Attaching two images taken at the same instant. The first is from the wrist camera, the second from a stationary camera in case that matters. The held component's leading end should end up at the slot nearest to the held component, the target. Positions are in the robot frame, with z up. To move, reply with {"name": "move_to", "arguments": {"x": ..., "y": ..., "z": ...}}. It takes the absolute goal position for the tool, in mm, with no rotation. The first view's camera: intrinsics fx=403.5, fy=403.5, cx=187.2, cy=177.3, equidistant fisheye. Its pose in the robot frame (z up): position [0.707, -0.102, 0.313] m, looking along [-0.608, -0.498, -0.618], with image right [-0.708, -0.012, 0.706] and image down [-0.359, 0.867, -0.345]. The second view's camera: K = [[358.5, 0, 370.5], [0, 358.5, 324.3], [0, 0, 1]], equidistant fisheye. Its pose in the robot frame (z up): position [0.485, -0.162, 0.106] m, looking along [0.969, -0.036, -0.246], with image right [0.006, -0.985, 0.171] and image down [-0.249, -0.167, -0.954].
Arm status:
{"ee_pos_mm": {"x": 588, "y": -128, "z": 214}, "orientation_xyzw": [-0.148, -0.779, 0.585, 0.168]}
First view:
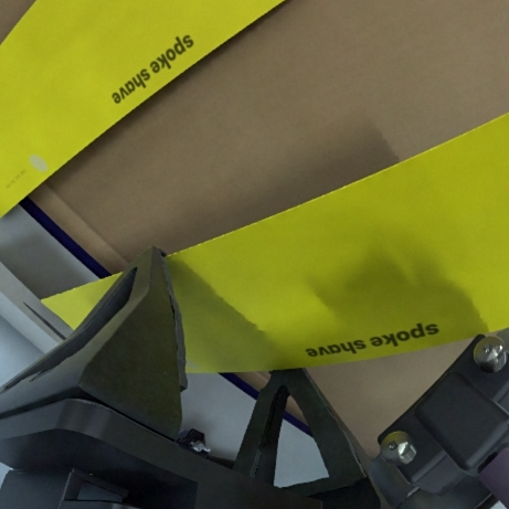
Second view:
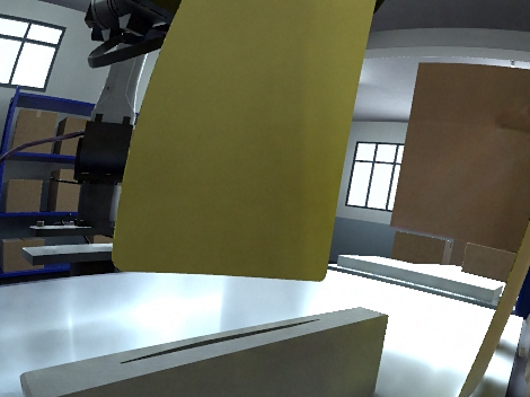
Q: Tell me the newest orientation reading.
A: [-0.148, -0.779, 0.585, 0.168]
